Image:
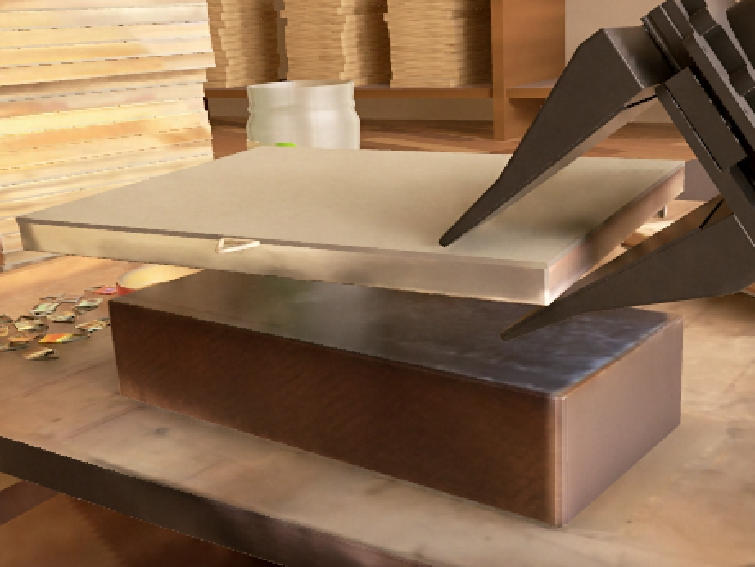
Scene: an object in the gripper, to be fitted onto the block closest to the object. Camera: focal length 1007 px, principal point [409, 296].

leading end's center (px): [365, 219]
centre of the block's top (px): [372, 306]
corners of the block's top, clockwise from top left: [99, 300], [259, 252], [687, 314], [563, 397]
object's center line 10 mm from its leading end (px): [363, 196]
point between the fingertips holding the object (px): [475, 285]
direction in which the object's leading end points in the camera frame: [0.06, 0.95, 0.31]
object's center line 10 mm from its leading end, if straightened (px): [364, 195]
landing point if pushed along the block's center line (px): [370, 307]
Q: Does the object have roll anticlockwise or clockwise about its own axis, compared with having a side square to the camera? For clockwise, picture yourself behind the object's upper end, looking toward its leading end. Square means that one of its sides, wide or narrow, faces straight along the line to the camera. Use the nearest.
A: clockwise
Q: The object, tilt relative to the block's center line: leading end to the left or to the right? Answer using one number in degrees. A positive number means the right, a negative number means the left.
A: +1
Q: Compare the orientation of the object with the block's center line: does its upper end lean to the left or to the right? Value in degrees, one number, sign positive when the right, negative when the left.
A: -1
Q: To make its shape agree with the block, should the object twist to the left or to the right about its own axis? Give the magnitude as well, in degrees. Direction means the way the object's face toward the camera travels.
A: 8° left
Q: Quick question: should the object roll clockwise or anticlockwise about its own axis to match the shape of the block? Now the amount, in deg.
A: 8° clockwise
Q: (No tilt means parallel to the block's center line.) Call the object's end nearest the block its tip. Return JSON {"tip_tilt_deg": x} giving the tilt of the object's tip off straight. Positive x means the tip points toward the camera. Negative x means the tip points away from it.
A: {"tip_tilt_deg": -2}
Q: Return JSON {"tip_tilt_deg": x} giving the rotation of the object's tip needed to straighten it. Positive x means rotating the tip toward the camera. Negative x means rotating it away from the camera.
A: {"tip_tilt_deg": 2}
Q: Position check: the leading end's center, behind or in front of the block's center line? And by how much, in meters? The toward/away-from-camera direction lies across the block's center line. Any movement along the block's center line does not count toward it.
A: Can't tell exactly from this view: somewhere between 0.0090 m in front and 0.0020 m behind. I'd look again from closer, or from another side.
